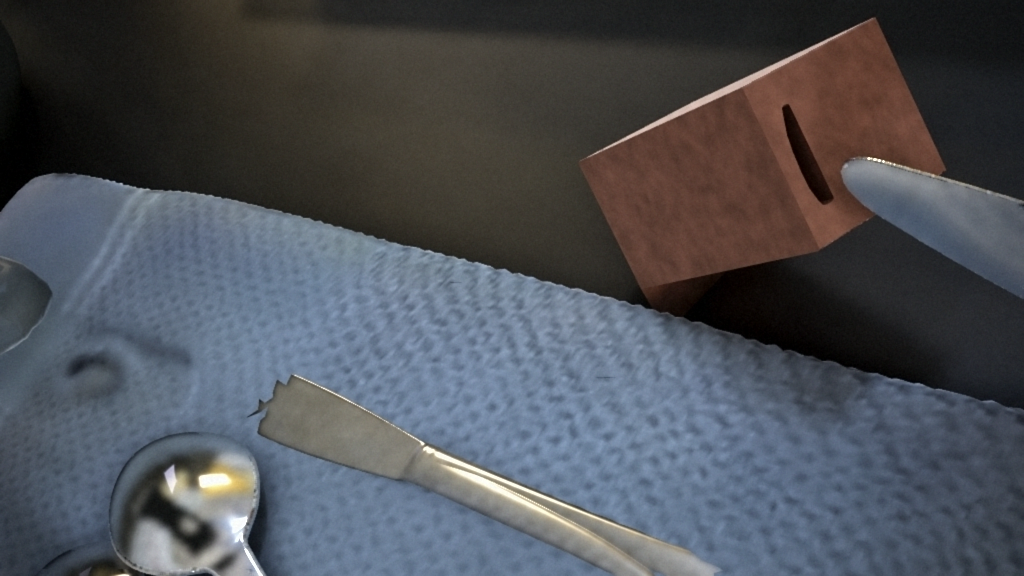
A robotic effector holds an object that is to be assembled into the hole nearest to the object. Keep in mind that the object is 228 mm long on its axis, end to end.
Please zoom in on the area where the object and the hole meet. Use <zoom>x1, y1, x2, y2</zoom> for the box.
<zoom>704, 0, 1024, 320</zoom>
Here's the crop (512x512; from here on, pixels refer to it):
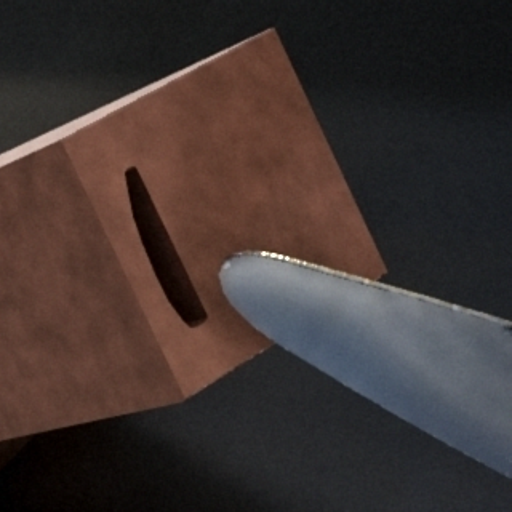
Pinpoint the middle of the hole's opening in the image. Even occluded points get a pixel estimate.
(159, 249)
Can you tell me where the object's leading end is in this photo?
(220, 272)
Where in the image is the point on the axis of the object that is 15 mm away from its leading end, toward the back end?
(330, 323)
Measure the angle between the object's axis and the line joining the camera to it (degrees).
50
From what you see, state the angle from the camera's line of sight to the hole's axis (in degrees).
39
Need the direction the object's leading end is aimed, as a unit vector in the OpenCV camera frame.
[-0.49, -0.40, 0.77]
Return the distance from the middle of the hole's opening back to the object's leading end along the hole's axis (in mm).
7
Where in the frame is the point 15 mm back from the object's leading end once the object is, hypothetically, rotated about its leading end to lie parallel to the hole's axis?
(322, 241)
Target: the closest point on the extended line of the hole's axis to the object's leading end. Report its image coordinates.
(205, 234)
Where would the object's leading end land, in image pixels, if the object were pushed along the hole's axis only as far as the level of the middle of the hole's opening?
(174, 286)
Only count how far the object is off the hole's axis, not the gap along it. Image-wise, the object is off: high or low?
Low
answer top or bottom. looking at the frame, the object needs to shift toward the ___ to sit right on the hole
top
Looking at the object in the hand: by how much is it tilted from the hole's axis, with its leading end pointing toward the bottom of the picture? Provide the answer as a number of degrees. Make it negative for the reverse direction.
-31
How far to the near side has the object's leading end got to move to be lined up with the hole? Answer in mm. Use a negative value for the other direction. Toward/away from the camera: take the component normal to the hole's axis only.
0
